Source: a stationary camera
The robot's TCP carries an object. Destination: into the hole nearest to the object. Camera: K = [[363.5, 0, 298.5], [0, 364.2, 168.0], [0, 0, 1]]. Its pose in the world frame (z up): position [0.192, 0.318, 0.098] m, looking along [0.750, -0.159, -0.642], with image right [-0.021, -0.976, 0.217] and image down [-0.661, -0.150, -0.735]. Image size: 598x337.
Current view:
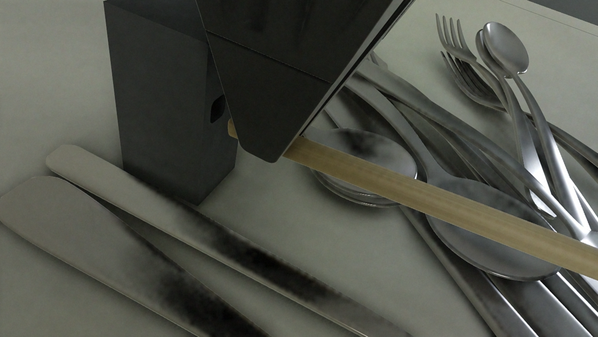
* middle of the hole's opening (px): (218, 108)
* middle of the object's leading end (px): (232, 123)
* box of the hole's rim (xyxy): [209, 91, 226, 125]
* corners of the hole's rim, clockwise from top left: (211, 102), (226, 91), (224, 114), (209, 125)
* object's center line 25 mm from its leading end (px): (311, 154)
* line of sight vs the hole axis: 66°
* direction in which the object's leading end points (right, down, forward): [-0.89, -0.36, 0.29]
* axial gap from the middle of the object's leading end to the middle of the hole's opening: 7 mm
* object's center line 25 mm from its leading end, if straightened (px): (312, 159)
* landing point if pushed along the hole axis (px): (210, 114)
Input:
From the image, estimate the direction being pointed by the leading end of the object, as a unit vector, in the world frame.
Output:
[0.47, 0.88, -0.11]
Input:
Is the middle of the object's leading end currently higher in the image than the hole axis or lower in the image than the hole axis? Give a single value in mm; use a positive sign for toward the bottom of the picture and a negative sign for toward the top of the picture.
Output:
2
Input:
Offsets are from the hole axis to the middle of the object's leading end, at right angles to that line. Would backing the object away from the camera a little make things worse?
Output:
No
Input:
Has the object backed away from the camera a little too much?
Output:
No
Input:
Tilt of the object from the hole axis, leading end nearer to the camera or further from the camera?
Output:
further
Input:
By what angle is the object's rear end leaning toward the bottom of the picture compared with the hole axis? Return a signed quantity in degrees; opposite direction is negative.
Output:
-3
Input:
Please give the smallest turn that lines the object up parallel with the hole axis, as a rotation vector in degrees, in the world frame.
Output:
[6, -3, 4]
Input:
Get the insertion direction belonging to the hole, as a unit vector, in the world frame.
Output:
[0.40, 0.91, 0.00]
